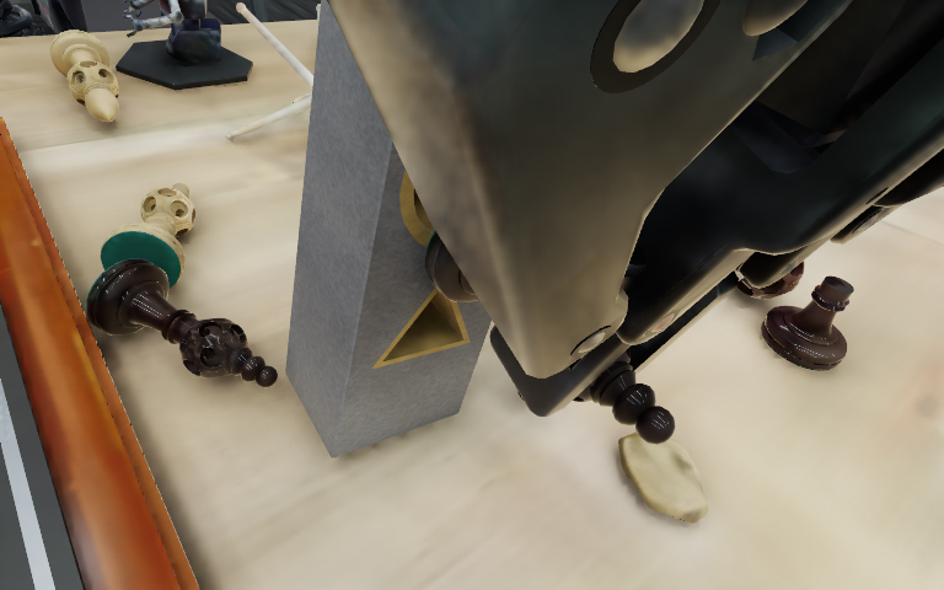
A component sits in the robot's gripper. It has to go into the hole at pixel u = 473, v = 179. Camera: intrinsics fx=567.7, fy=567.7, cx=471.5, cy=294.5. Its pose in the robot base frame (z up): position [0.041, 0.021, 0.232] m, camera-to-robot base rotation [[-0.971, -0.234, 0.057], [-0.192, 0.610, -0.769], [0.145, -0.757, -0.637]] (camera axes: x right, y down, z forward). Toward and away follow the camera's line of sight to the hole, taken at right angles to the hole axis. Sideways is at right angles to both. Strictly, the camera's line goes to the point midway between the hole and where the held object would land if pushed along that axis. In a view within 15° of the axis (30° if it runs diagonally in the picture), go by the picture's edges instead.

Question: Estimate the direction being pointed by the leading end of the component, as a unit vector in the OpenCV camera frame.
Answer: [-0.55, -0.61, 0.58]
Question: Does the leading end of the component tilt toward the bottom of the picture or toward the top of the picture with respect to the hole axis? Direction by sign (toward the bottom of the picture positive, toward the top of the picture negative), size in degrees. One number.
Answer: -1
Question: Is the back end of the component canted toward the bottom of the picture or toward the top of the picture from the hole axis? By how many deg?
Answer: Down, 1°
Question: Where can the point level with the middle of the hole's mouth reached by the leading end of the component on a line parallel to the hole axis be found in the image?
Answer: (465, 238)
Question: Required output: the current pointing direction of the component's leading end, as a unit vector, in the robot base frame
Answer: [0.71, -0.71, 0.01]
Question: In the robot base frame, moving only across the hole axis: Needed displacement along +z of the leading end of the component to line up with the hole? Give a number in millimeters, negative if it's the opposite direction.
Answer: 17.3
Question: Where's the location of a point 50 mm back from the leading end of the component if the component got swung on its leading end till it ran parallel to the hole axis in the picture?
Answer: (603, 373)
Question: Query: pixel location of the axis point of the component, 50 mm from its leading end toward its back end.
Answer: (601, 375)
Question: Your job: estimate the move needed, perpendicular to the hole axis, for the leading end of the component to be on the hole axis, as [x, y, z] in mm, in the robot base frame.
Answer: [0.4, 0.4, 17.3]
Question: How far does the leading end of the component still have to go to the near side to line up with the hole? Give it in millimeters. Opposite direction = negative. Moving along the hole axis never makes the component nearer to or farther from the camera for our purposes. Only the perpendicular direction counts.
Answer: 12.4
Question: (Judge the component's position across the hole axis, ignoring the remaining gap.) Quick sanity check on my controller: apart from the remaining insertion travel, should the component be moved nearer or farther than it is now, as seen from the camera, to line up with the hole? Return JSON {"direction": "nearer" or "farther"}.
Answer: {"direction": "nearer"}
